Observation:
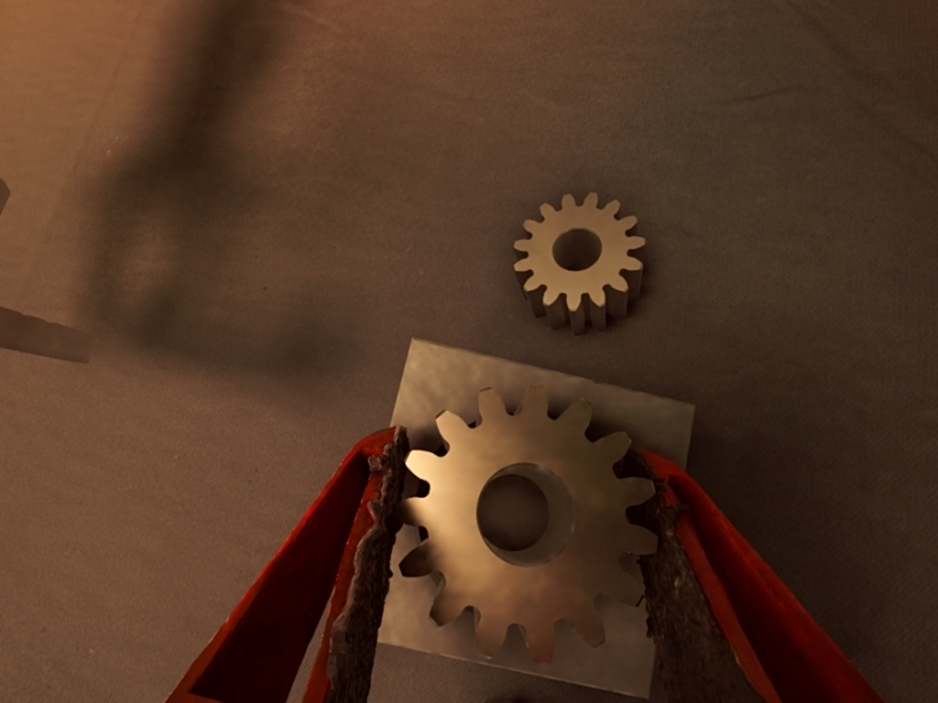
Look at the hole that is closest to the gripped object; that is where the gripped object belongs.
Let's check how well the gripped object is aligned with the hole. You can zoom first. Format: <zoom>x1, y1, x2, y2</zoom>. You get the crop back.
<zoom>320, 320, 680, 680</zoom>
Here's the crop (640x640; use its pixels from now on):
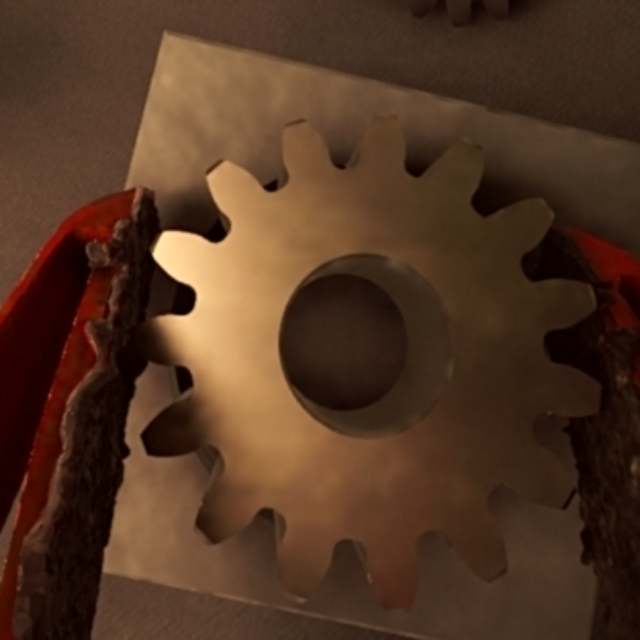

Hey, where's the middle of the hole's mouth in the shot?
[347, 346]

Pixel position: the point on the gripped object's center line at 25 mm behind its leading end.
[367, 343]

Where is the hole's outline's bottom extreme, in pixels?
[350, 540]

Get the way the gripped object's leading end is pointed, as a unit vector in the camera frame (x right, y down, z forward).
[-0.01, 0.30, 0.96]

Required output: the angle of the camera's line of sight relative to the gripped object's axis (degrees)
5°

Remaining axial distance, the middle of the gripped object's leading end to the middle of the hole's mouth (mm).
Can't tell exactly from nearly end-on: probably 0 to 6 mm. A look from the side would settle it.

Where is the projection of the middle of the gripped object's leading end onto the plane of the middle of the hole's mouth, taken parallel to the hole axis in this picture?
[336, 334]

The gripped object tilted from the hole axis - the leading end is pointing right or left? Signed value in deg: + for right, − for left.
+4

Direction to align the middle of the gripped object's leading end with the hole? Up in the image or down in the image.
Down

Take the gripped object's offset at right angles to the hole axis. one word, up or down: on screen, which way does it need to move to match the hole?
down

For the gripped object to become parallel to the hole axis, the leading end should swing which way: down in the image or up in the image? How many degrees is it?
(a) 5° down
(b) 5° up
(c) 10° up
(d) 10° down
c
